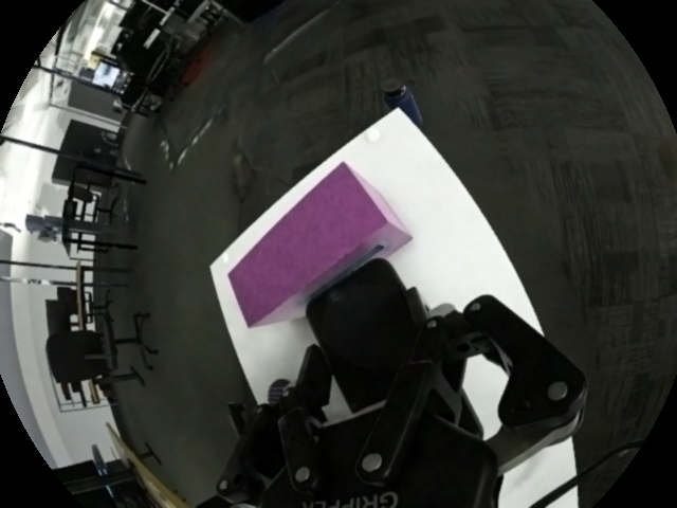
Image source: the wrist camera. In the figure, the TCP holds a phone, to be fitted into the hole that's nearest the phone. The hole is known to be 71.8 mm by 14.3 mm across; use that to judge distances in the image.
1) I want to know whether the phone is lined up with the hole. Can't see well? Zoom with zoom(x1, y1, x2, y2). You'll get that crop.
zoom(250, 200, 470, 420)
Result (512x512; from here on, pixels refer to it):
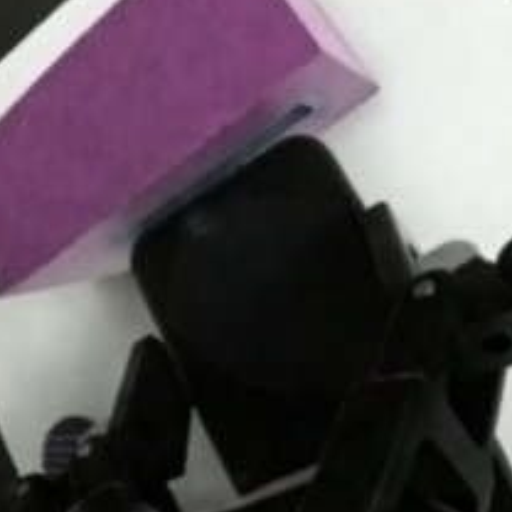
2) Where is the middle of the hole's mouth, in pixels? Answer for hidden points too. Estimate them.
[210, 178]
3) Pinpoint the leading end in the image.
[215, 189]
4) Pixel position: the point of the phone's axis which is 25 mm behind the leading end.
[255, 265]
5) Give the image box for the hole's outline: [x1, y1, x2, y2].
[112, 103, 316, 241]
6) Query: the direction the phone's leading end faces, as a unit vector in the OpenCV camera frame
[-0.42, -0.79, 0.44]
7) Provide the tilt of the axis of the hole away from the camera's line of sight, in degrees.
75.5 degrees
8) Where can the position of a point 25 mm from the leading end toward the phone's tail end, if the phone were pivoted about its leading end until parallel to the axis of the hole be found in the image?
[259, 265]
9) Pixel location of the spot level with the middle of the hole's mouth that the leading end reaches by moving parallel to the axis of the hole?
[209, 177]
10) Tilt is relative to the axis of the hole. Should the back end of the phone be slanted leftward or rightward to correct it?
It should be slanted rightward.
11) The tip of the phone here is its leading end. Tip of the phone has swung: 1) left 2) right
2
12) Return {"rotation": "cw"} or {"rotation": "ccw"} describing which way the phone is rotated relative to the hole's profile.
{"rotation": "cw"}
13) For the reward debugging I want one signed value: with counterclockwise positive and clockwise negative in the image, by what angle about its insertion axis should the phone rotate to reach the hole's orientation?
7.4°
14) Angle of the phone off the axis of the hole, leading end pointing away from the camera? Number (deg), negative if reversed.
6.5
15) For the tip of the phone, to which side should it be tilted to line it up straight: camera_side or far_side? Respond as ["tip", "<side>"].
["tip", "camera_side"]
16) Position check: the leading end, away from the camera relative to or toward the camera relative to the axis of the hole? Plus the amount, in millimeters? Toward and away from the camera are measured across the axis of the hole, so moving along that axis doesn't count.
Can't tell exactly from this view: probably between 12.0 mm toward and 0.0 mm. I'd look again from closer, or from another side.
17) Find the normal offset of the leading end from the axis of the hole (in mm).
1.7 mm
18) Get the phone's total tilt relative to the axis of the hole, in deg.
6.9 degrees
